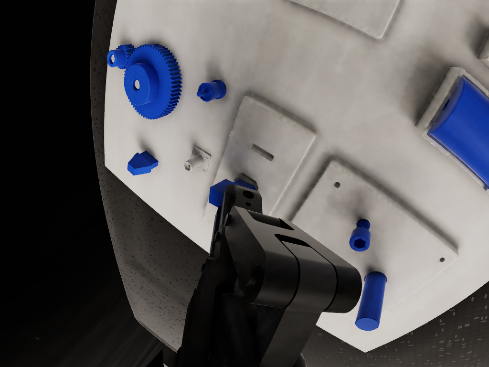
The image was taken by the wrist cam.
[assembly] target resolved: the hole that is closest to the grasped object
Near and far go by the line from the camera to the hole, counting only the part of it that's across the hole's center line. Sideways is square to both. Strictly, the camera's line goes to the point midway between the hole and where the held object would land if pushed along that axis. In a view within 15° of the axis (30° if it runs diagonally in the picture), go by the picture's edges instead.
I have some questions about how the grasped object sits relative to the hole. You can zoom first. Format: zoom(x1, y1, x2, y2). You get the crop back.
zoom(200, 160, 300, 260)
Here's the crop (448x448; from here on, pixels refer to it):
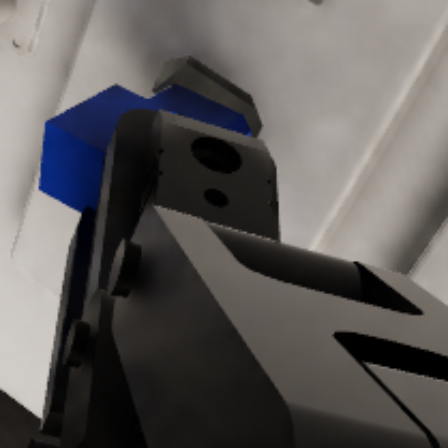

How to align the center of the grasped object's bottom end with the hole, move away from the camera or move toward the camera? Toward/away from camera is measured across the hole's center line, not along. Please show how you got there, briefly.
Leading end at (204, 120), hole at (209, 100)
Gap along the axis ≈ 1.5 mm
Pushed straight in, it lands at (209, 115)
Its miss has a component of 10.3 px away from the camera
Scale that way ≈ 4.89 px/mm
Offset = 10.3 / 4.89 = 2.1 mm
Final answer: Toward

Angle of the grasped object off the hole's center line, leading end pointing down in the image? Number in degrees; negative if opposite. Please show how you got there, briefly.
Leading end at (204, 120)
20 mm back along its center line: (128, 168)
If it were straight, that would be at (136, 182)
The difference has a component of 16.0 px up in the image
At about 7.04 px/mm, that's 16.0 / 7.04 = 2.3 mm
Its back end leans asin(2.3 / 20) = 7° that way, so its leading end points down in the image
Final answer: +7

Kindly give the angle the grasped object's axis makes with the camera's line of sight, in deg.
40 deg

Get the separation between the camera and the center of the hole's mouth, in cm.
17.4 cm

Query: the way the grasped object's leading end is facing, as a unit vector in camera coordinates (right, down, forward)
[0.55, -0.34, 0.77]

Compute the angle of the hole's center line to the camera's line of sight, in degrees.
40 deg
